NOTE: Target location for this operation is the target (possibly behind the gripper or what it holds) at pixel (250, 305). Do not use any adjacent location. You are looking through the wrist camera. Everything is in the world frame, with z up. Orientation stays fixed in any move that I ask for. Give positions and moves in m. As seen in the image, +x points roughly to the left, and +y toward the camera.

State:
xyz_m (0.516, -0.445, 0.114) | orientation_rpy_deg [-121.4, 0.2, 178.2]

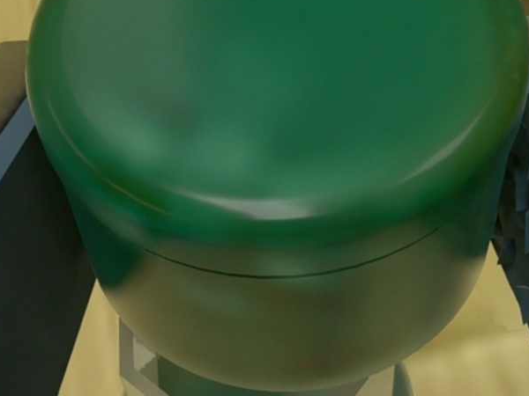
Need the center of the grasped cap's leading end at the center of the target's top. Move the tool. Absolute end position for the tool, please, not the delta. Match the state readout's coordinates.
(0.520, -0.445, 0.095)

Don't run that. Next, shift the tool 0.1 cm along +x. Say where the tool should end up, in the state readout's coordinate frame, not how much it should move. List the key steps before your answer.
Now at (0.516, -0.445, 0.114)
Move by (0.001, 0.000, 0.000)
x: 0.516 + 0.001 = 0.517
y: -0.445 + 0.000 = -0.445
z: 0.114 + 0.000 = 0.114
Answer: (0.517, -0.445, 0.114)

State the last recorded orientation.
[-121.4, 0.2, 178.2]
